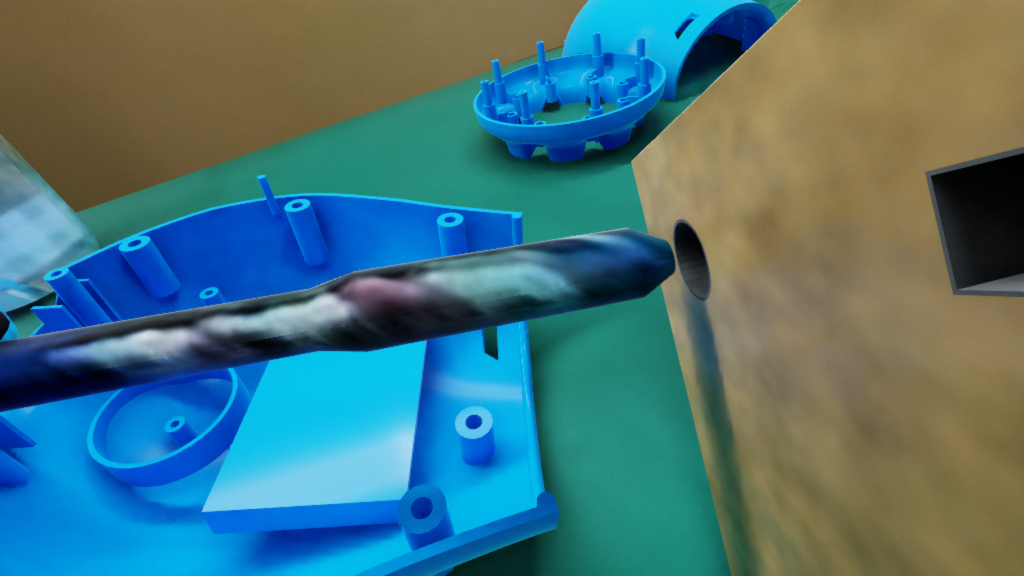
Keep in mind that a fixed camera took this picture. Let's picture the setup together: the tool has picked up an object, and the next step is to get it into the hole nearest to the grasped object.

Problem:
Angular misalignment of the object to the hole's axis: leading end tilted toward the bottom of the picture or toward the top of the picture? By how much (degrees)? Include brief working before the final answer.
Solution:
Leading end at (668, 256)
50 mm back along its center line: (366, 311)
If it were straight, that would be at (376, 329)
The difference has a component of 19.4 px toward the top of the picture
At about 6.16 px/mm, that's 19.4 / 6.16 = 3.1 mm
Its rear end leans asin(3.1 / 50) = 4° that way, so its leading end points toward the bottom of the picture
So: 4 deg down
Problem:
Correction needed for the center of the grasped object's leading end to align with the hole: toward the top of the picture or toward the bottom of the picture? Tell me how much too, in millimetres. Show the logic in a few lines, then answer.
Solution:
Leading end at (668, 256), hole at (690, 259)
Gap along the axis ≈ 3.2 mm
Pushed straight in, it lands at (687, 251)
Its miss has a component of 8.4 px toward the top of the picture
Scale that way ≈ 6.04 px/mm
Offset = 8.4 / 6.04 = 1.4 mm
So: 1.4 mm down
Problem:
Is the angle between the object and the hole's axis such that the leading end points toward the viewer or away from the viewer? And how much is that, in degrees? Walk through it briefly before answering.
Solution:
Leading end at (668, 256)
50 mm back along its center line: (366, 311)
If it were straight, that would be at (376, 329)
The difference has a component of 6.8 px toward the viewer
At about 1.89 px/mm, that's 6.8 / 1.89 = 3.6 mm
Its rear end leans asin(3.6 / 50) = 4° that way, so its leading end points away from the viewer
So: 4 deg away
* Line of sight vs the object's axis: 67 deg
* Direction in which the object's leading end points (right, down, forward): [0.98, -0.18, 0.07]
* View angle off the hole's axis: 69 deg
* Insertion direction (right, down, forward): [0.97, -0.24, 0.00]
